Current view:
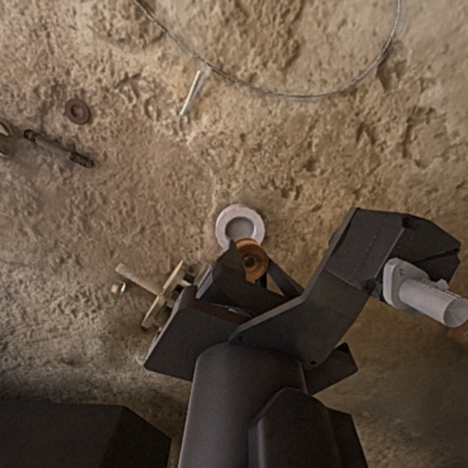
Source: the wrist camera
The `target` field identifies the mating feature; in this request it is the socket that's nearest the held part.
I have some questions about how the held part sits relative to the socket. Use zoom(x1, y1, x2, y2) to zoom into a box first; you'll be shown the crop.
zoom(180, 180, 280, 280)
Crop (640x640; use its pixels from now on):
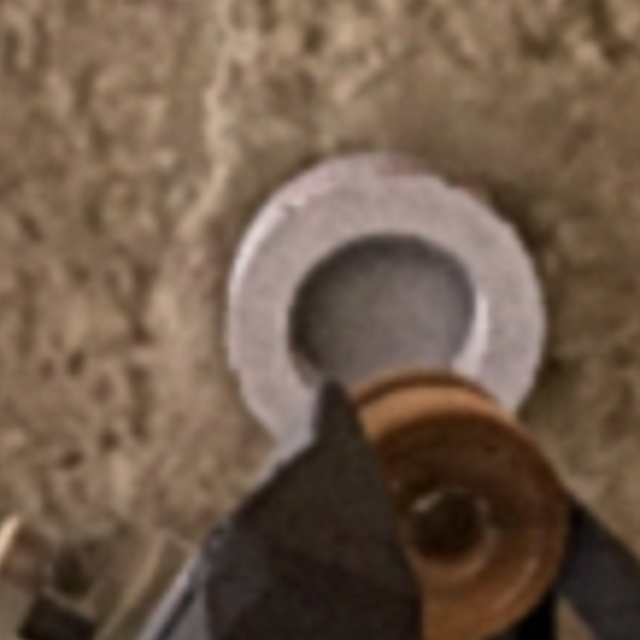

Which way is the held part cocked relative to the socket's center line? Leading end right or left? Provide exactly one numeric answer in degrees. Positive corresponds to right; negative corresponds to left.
-7

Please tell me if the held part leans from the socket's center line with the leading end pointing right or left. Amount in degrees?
Left, 7 deg

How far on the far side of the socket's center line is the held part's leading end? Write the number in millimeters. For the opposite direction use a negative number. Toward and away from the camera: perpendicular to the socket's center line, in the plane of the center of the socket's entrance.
10.8

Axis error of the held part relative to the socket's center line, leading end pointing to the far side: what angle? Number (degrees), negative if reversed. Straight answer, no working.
3

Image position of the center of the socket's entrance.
[387, 331]

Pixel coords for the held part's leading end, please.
[410, 471]

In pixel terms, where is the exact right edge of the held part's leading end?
[515, 442]

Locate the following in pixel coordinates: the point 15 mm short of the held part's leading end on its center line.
[430, 506]

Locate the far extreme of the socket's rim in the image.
[409, 422]

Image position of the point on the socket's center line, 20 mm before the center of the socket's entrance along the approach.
[396, 368]

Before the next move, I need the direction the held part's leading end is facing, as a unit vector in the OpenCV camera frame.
[-0.14, -0.23, 0.96]

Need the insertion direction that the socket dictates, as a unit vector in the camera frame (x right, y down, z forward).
[-0.04, -0.30, 0.95]

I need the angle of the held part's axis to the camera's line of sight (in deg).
22 deg

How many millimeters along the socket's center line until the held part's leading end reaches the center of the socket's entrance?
Unclear at this size: probably 15 to 40 mm. A closer look would settle it.

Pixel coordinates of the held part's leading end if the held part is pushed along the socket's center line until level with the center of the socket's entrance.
[391, 390]
